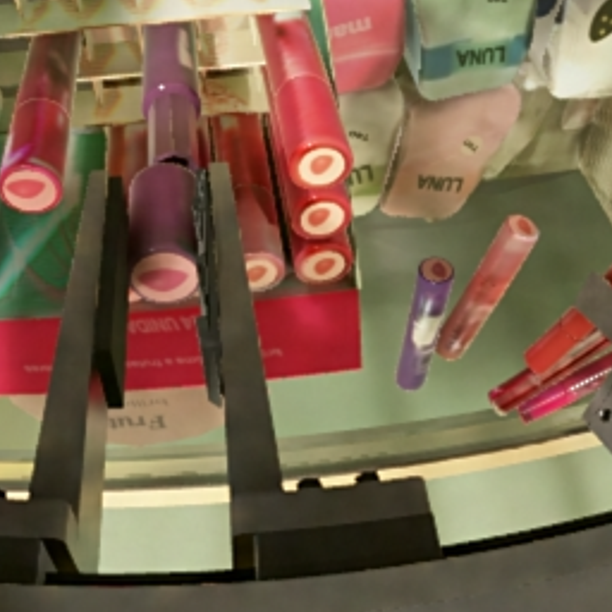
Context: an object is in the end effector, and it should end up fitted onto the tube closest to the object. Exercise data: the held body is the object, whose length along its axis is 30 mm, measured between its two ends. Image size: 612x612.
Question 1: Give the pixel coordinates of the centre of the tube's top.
(174, 170)

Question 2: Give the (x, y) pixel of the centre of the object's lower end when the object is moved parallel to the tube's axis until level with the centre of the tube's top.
(164, 153)

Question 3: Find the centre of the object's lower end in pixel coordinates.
(165, 190)

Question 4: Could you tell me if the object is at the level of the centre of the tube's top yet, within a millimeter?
no

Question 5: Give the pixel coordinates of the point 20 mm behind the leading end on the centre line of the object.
(165, 246)

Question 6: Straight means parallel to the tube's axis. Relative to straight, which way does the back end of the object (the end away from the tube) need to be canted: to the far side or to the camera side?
Far side

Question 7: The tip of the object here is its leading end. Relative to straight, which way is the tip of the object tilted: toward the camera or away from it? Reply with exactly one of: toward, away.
away

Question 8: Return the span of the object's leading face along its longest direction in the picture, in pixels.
71

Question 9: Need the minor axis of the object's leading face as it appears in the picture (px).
56

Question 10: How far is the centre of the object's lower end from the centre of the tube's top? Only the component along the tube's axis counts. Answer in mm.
14.2 mm

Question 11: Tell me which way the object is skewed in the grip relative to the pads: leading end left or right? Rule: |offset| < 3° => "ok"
ok

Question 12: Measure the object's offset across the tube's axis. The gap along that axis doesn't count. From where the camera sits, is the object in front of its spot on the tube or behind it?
in front

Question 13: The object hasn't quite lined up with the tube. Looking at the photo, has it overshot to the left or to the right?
It has overshot to the left.
